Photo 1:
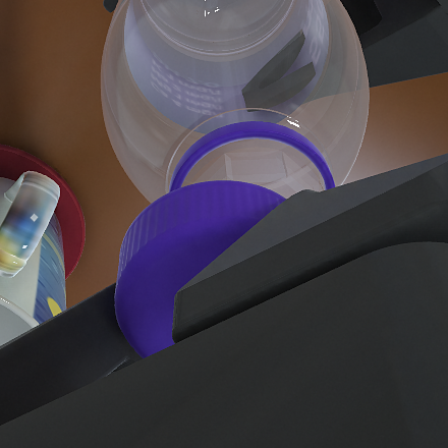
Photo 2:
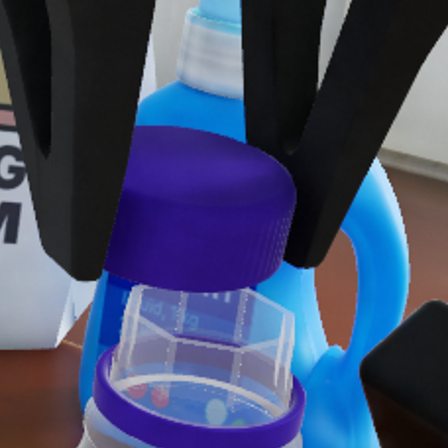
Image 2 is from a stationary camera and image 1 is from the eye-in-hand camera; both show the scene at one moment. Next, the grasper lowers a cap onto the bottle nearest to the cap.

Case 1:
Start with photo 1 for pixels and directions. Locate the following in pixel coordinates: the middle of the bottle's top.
(257,237)

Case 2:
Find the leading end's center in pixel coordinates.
(219,261)

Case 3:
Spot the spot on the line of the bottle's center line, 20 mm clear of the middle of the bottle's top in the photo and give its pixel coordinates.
(268,311)

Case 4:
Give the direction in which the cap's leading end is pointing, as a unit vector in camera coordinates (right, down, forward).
[-0.12, -0.59, 0.80]

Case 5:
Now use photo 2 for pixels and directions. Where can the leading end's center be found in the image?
(174,240)

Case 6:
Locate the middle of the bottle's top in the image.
(211,311)

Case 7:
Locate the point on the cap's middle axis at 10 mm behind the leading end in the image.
(186,172)

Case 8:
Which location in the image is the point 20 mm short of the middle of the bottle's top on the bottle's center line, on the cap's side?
(233,171)

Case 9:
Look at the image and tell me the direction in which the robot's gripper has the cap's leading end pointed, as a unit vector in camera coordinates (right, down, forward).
[-0.16, 0.94, 0.30]

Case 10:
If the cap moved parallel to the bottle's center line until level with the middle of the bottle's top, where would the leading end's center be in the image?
(165,300)

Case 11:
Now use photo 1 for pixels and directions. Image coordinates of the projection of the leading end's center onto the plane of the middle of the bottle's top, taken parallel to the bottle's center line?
(217,232)

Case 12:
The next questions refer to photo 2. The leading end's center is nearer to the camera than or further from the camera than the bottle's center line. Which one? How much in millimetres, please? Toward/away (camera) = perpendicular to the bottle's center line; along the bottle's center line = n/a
Further, 1 mm

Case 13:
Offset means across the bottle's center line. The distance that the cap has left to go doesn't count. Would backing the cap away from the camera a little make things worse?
Yes

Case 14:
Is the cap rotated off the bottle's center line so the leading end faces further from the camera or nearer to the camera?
Further

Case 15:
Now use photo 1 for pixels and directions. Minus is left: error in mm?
-6 mm
